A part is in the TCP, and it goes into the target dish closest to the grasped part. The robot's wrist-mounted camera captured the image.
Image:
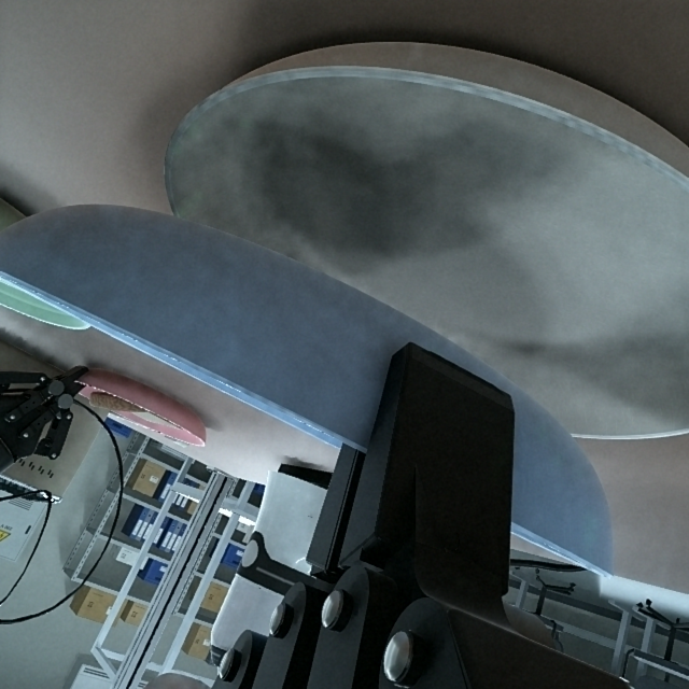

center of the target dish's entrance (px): (436, 312)
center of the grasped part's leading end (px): (333, 338)
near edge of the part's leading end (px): (329, 268)
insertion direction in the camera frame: [0.38, -0.86, 0.34]
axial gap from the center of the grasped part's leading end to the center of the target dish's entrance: 23 mm
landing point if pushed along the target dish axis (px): (359, 278)
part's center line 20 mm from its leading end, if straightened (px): (309, 393)
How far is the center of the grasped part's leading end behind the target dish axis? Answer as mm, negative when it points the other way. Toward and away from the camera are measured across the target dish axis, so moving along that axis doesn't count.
-2
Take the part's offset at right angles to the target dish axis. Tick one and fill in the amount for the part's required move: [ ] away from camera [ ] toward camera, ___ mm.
Away from camera, 2 mm
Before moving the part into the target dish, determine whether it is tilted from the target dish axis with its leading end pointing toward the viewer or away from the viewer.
toward
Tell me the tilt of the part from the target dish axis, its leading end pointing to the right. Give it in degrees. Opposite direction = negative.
3
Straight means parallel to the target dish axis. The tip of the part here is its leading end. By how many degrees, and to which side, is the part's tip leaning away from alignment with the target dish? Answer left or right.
3 degrees, right
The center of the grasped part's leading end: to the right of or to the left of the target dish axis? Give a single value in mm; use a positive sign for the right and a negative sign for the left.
-28
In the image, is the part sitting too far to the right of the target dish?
No
